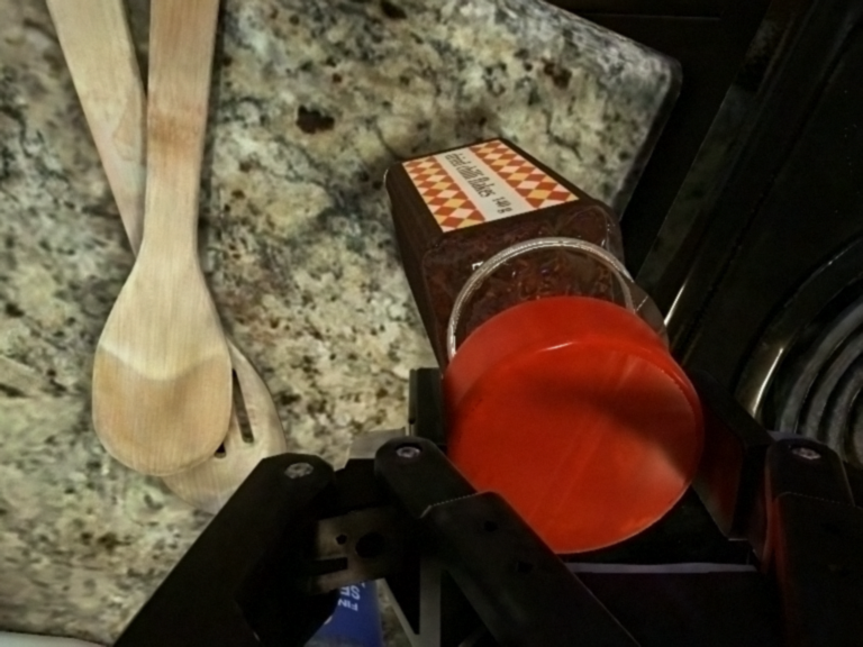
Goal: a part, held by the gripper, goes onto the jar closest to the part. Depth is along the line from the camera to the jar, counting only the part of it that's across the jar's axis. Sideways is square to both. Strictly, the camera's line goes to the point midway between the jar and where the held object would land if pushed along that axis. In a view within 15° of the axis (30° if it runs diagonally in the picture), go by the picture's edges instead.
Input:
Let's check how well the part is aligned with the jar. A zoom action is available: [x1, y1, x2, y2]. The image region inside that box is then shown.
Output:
[330, 210, 730, 610]
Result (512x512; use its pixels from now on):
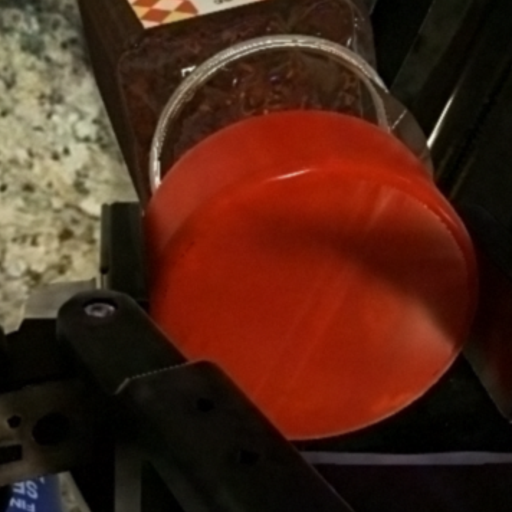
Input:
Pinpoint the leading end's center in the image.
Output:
[288, 246]
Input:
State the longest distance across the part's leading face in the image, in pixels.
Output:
307 px
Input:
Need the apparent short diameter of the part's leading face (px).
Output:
255 px
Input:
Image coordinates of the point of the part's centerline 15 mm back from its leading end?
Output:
[305, 292]
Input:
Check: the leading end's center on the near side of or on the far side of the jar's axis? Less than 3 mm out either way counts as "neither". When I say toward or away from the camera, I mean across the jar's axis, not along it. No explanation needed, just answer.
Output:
neither
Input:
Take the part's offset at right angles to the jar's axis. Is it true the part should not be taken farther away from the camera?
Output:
Yes
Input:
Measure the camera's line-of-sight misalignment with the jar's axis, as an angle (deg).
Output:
35°
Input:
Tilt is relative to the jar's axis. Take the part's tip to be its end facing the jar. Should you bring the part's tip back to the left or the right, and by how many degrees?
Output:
The left, 6°
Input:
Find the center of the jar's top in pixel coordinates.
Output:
[309, 203]
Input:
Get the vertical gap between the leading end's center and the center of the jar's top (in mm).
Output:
6.3 mm
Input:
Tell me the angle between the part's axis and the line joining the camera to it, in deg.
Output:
33°
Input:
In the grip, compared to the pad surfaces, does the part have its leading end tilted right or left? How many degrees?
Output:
left, 1°
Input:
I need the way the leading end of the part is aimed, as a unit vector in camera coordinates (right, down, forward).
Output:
[-0.03, -0.41, 0.91]
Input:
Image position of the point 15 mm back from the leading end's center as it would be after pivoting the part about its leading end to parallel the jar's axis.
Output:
[316, 291]
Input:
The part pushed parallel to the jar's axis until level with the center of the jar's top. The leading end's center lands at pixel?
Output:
[277, 230]
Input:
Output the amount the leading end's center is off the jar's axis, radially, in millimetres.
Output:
7.9 mm
